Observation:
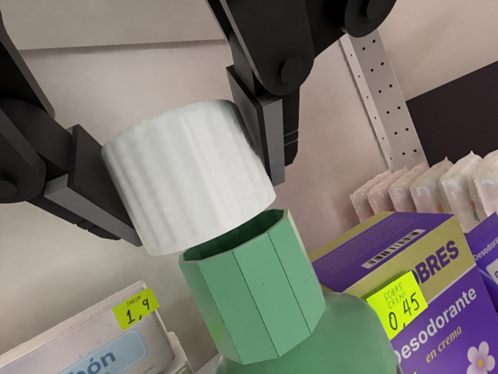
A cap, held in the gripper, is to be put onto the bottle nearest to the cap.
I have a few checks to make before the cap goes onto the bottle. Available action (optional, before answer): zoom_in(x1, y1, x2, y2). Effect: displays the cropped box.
zoom_in(120, 80, 380, 340)
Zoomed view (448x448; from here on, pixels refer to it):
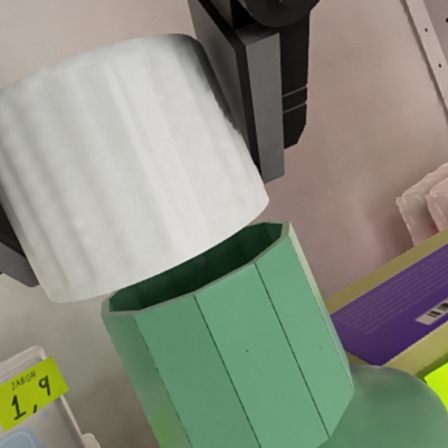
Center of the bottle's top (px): (196, 261)
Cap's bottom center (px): (163, 241)
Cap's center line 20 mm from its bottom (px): (119, 143)
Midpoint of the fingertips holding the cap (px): (143, 184)
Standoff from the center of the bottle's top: 5.5 mm
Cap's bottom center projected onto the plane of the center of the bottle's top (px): (174, 267)
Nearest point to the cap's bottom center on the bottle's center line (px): (184, 234)

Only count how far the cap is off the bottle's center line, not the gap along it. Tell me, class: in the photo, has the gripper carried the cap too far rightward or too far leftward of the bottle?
It has carried it too far leftward.

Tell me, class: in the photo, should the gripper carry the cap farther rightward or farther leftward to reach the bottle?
It should carry it farther rightward.

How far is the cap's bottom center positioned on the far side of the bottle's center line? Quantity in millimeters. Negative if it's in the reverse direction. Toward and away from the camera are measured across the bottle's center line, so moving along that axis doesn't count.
3.5

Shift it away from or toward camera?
Toward

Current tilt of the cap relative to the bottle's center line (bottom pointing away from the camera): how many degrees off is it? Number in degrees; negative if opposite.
4

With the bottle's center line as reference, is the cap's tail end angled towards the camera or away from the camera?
Towards
